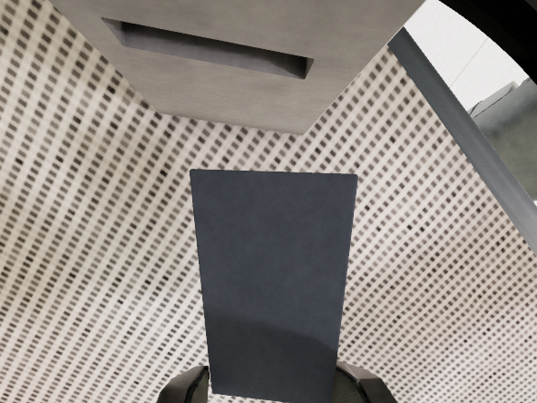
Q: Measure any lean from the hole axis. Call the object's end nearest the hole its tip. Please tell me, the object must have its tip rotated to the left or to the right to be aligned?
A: To the right.

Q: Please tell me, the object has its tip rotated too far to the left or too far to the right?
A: Too far to the left.

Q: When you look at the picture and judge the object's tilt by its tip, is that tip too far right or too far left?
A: The tip is too far left.

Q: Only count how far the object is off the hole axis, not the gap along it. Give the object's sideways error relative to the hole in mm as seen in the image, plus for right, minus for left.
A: +16.8 mm

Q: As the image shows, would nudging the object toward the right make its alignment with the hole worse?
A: Yes

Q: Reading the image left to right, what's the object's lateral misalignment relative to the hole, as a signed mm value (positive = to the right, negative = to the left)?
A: +16.8 mm
